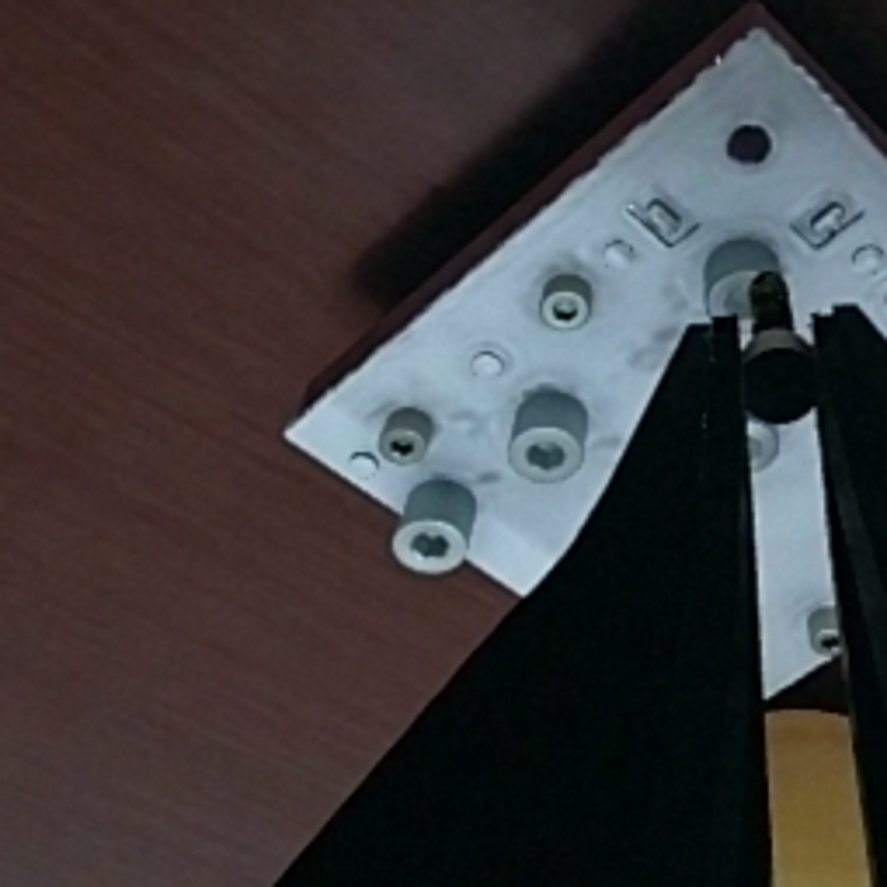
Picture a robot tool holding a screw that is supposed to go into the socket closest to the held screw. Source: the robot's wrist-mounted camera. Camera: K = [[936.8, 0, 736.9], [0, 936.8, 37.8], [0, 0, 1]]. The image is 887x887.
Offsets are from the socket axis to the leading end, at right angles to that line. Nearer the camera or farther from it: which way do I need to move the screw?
Nearer the camera.
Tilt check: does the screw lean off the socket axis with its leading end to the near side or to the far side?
far side
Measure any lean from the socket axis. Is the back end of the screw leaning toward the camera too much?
Yes
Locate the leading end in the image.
(767, 285)
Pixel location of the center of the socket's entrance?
(748, 145)
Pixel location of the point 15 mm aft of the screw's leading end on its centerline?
(774, 341)
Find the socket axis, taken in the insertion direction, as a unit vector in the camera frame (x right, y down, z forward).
[-0.05, -0.38, 0.92]
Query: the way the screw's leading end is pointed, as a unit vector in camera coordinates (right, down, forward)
[-0.02, -0.15, 0.99]
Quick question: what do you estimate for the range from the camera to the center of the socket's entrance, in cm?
14.4 cm
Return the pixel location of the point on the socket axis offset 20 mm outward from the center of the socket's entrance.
(757, 218)
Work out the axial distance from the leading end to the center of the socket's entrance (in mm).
30
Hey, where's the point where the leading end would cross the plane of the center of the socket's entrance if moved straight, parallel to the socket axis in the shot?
(753, 163)
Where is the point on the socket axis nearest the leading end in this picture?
(762, 263)
